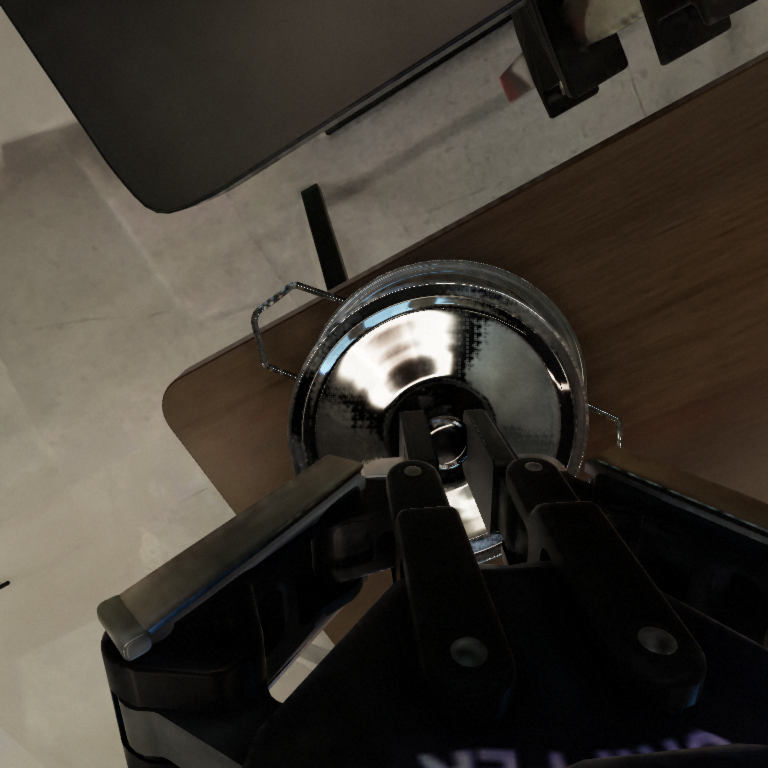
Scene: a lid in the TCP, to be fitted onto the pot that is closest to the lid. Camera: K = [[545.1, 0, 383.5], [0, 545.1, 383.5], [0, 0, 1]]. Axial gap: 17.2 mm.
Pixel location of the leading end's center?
[439, 431]

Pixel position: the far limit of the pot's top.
[458, 517]

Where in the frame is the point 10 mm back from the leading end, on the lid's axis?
[443, 441]

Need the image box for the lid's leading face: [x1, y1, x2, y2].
[288, 280, 586, 566]

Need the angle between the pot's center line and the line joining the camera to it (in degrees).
24°

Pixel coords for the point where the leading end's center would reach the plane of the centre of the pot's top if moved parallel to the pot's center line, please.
[436, 409]

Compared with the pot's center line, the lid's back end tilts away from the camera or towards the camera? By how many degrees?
towards, 9°

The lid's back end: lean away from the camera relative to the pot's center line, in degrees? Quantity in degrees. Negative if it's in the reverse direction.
-9

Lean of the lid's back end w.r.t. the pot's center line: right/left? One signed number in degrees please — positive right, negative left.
7

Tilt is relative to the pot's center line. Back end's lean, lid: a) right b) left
a

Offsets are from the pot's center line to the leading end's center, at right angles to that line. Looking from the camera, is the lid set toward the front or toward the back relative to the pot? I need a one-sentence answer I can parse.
It is set toward the back.

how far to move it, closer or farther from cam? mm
closer, 3.1 mm
